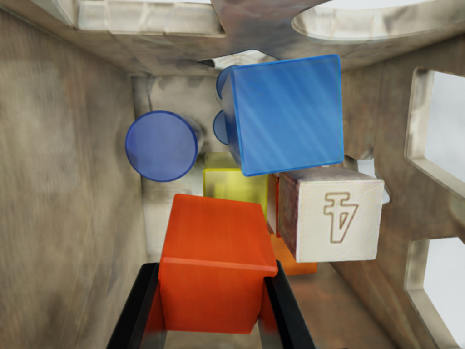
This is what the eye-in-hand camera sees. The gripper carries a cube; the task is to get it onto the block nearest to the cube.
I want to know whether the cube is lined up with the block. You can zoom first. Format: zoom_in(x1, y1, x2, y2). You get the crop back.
zoom_in(110, 100, 340, 330)
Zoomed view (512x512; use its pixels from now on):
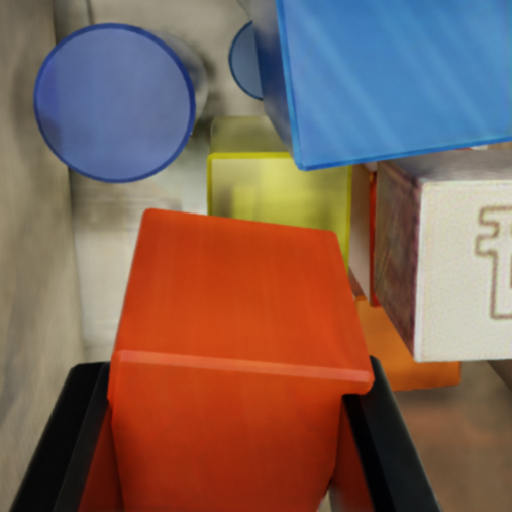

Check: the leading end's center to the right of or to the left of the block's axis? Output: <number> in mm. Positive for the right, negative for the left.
-11

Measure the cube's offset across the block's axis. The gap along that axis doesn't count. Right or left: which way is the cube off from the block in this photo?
It's off to the left.

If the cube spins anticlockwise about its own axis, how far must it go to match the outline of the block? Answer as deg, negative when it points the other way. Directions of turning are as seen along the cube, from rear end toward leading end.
9.7

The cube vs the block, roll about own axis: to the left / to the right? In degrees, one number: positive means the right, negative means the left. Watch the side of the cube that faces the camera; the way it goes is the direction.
9.7

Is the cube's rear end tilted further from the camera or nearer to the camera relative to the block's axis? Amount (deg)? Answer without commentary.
Further, 18.0°

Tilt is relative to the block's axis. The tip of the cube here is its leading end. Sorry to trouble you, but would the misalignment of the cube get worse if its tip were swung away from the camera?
No

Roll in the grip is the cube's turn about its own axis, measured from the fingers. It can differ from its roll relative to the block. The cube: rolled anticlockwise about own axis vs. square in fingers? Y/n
No

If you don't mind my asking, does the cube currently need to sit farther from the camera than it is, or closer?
closer

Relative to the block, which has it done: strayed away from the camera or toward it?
away

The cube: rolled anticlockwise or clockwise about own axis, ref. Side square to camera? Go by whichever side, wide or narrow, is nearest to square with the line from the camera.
Clockwise

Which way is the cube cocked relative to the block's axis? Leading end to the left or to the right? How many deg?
Right, 2.9°

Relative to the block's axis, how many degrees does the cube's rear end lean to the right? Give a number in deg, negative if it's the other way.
-2.9

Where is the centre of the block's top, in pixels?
(280, 224)

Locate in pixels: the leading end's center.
(227, 290)

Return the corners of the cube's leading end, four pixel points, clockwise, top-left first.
(143, 203), (338, 228), (296, 362), (127, 346)

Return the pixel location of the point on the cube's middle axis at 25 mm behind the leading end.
(228, 433)

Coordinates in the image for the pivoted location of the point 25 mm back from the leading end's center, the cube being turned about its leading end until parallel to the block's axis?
(228, 380)

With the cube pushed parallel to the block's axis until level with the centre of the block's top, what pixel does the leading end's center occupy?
(226, 242)
